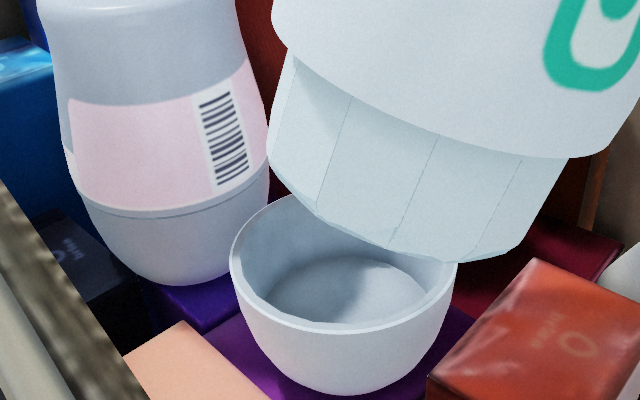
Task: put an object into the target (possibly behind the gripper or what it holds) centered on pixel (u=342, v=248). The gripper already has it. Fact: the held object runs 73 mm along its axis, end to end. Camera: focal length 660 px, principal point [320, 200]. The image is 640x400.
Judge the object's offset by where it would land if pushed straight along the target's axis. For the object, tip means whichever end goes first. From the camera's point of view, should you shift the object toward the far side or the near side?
The far side
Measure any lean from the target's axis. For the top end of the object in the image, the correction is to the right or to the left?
left
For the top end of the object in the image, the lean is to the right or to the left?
right
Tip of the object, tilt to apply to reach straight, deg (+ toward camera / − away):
-3°
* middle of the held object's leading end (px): [395, 175]
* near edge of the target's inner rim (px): [340, 324]
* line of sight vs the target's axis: 50°
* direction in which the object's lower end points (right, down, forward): [-0.28, 0.80, 0.53]
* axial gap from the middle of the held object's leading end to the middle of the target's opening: 36.7 mm
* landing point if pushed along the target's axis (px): [393, 326]
